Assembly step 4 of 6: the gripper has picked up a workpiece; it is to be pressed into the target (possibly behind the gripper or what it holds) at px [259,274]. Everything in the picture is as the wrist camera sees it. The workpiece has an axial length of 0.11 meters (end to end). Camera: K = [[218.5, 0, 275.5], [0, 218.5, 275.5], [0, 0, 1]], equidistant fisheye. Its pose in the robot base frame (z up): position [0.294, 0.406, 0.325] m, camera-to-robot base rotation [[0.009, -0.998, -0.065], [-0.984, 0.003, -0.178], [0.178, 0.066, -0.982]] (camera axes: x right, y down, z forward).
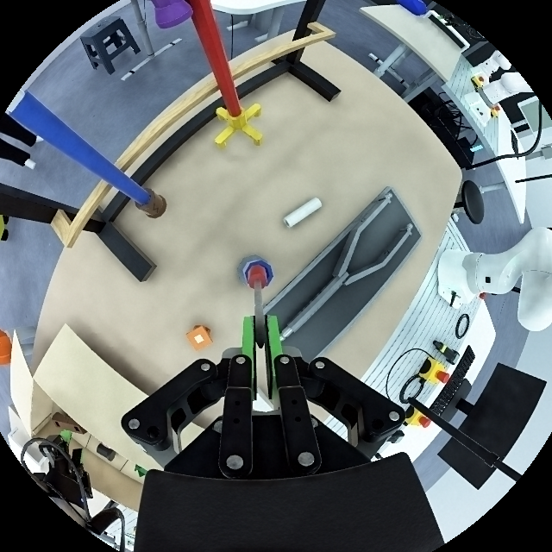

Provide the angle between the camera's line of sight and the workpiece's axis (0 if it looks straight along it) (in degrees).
26°
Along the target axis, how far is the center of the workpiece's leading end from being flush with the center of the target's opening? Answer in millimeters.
Unclear when looking along the axis: roughly 0 to 11 mm. A side view would help.
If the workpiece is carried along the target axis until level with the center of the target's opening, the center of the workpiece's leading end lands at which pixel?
(256, 272)
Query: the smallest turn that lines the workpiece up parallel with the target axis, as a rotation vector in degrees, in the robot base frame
[4, 23, 0]
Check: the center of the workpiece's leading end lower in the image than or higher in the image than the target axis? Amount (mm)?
Higher, 2.5 mm
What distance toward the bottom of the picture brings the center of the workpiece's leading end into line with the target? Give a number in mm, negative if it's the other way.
2.5
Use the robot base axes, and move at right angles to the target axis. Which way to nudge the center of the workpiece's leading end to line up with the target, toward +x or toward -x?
-x
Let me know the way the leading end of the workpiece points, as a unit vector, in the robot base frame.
[0.40, -0.07, -0.91]
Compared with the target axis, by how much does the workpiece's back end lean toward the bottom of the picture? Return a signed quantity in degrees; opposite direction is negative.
23
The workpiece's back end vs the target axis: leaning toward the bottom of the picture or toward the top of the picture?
Down
